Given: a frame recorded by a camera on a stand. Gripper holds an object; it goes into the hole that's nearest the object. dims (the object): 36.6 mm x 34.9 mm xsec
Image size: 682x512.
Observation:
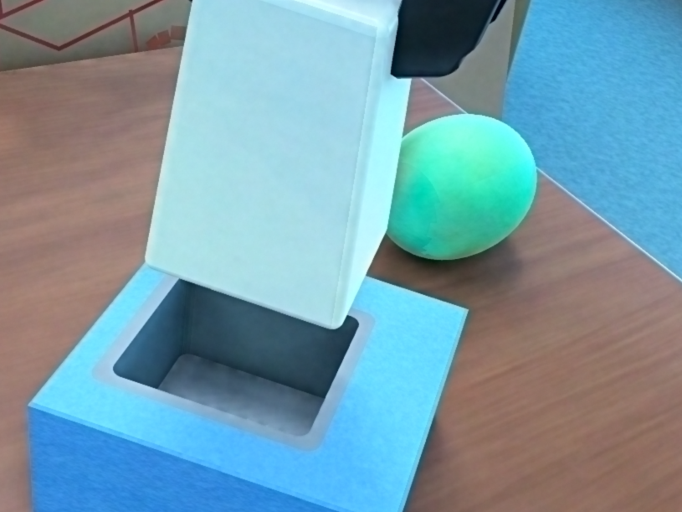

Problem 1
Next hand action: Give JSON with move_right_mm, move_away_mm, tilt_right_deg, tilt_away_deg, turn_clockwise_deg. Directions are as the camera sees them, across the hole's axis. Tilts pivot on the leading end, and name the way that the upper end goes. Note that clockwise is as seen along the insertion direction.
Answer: {"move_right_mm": -2.9, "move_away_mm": 5.1, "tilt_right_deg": -1, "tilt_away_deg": 1, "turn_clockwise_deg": 1}

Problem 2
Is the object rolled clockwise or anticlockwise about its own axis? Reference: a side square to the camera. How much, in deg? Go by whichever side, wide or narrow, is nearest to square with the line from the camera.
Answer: Clockwise, 14 deg
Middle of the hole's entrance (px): [243, 344]
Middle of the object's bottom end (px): [272, 247]
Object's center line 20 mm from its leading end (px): [287, 158]
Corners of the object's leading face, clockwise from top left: [216, 172], [387, 229], [338, 336], [140, 269]
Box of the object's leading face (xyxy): [140, 172, 387, 336]
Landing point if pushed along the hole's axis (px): [255, 362]
